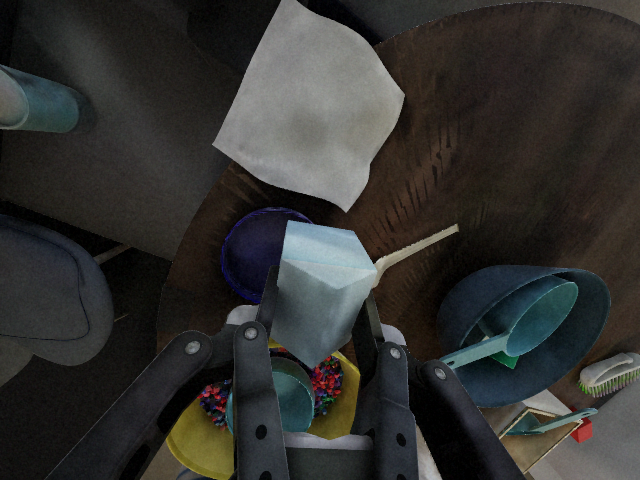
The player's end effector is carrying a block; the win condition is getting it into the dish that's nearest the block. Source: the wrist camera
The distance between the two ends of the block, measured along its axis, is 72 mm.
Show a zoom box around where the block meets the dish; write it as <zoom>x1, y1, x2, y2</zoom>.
<zoom>160, 100, 420, 360</zoom>
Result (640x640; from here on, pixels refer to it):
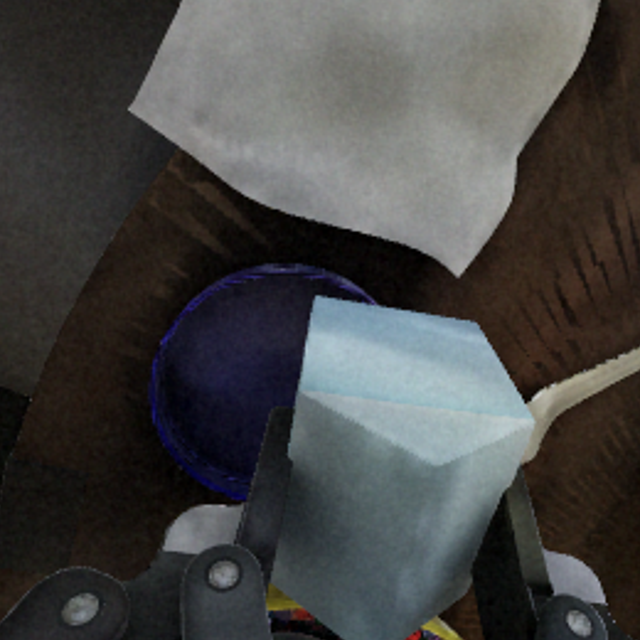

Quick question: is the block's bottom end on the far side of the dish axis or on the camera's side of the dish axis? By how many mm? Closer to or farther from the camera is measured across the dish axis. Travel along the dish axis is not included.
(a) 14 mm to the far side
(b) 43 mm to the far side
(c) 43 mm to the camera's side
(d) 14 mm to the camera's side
d

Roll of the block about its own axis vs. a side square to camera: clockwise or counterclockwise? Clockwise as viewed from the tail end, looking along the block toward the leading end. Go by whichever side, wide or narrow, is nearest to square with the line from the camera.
clockwise

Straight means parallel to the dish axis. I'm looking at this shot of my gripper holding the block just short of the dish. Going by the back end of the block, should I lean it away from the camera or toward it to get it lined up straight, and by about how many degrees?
Toward the camera, 4°
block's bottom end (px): (379, 384)
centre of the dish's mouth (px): (285, 397)
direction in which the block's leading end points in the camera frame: [-0.10, -0.43, 0.90]
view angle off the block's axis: 30 deg
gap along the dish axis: 30 mm
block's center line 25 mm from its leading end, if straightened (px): (393, 424)
